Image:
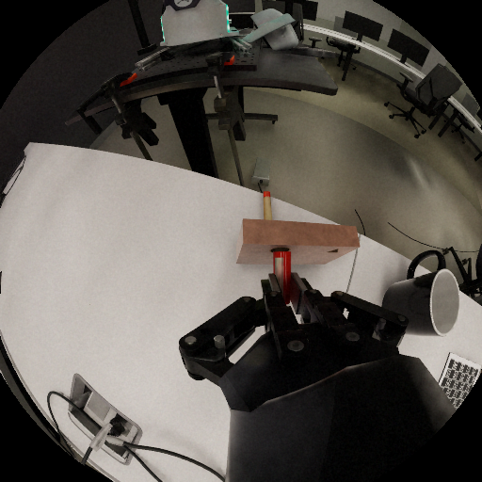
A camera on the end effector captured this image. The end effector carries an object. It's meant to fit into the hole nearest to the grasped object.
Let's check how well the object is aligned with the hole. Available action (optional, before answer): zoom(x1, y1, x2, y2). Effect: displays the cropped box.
zoom(250, 220, 350, 320)
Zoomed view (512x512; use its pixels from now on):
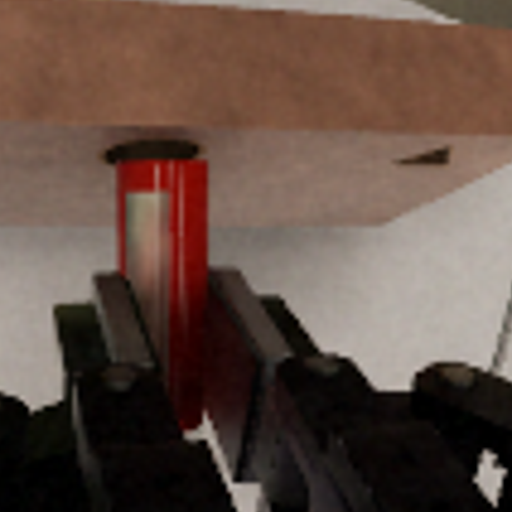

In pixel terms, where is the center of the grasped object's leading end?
[161, 161]

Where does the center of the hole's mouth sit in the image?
[151, 154]

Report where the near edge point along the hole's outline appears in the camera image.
[150, 139]

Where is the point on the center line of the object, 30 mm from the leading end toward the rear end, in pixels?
[162, 334]

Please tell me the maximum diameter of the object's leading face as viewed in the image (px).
93 px

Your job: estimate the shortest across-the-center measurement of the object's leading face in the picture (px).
2 px

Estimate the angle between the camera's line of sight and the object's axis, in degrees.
89°

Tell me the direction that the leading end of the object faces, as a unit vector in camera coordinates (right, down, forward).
[-0.01, -1.00, 0.08]

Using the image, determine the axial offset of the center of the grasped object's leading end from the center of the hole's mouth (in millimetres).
4.3 mm

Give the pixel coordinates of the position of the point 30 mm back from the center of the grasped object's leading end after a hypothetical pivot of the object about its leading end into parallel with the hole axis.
[171, 335]

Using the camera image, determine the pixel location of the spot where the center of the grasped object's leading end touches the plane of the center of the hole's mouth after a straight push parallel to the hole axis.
[159, 137]

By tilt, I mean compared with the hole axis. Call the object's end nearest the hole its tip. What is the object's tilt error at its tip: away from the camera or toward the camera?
The tip is off by 15° toward the camera.

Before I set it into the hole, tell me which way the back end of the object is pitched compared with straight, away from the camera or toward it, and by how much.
Away from the camera by 15°

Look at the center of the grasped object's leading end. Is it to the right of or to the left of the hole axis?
Right

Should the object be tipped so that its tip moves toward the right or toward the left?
Its tip should move toward the left.

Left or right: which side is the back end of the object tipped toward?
Left

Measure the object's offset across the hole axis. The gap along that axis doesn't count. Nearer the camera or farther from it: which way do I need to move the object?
Farther from it.
